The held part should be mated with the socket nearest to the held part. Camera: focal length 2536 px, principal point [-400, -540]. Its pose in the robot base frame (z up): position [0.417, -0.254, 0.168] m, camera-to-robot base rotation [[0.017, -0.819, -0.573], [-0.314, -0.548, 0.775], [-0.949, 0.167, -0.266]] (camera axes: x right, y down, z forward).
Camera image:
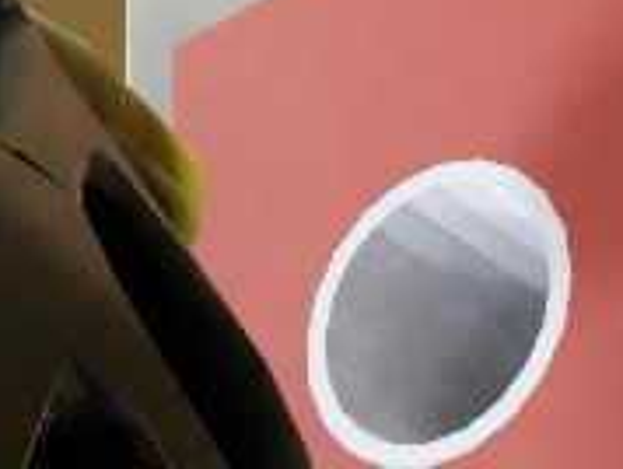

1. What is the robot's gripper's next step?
Shift the held part 0.004 m toward the top of the picture and 0.002 m to the far side. Then guide it straight in.

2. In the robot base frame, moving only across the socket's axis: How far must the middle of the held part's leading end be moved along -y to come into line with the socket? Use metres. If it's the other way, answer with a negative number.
-0.003

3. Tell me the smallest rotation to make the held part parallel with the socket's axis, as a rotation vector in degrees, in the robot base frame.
[0, 1, 0]

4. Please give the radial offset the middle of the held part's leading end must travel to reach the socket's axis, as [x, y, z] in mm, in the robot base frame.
[1.7, 3.1, -2.8]

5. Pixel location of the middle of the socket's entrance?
[433, 309]

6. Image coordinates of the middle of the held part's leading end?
[130, 227]

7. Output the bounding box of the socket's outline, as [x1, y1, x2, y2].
[324, 181, 550, 444]

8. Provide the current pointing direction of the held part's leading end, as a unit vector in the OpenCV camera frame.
[0.79, 0.54, 0.30]

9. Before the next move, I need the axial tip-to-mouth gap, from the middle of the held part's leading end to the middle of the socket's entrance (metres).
0.016

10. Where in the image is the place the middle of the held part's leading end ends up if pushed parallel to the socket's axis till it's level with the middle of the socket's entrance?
[409, 412]

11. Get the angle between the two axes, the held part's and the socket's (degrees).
1
